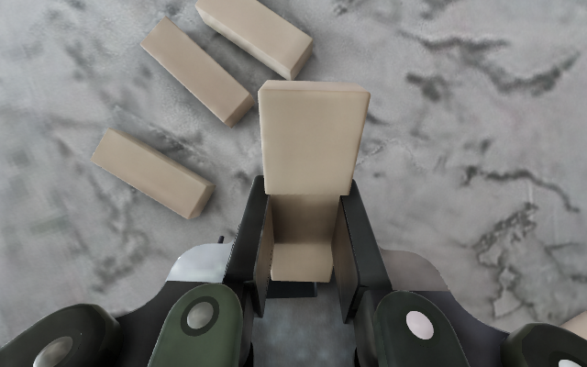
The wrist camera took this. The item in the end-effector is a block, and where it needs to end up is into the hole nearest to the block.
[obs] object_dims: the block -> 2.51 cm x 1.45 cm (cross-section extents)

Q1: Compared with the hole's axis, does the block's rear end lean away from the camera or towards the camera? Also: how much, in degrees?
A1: 4° towards
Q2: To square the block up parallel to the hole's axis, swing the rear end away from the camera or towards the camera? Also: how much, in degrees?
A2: 4° away
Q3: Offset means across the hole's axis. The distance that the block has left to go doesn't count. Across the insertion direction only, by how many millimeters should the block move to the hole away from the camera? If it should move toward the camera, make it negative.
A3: -4.5 mm
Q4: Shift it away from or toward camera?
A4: Toward
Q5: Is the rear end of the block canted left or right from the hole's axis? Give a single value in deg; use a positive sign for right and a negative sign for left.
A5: 4
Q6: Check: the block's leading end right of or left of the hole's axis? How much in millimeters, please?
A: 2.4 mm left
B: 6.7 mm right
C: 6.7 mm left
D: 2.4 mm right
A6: B
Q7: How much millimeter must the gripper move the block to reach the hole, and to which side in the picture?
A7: 6.7 mm to the left
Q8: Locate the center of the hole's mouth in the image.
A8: [286, 280]
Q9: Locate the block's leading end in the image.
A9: [300, 266]
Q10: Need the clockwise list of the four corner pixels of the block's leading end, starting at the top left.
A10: [274, 252], [326, 254], [330, 283], [271, 281]
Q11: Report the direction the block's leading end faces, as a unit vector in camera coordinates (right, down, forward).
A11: [-0.02, 0.82, 0.57]
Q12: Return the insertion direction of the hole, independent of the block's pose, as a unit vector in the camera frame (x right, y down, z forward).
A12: [0.05, 0.86, 0.51]
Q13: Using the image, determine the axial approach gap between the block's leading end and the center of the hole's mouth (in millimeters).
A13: 2.5
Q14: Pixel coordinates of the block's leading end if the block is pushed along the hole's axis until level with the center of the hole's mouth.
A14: [300, 270]
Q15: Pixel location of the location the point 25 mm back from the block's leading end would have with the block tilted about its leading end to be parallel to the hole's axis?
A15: [298, 225]
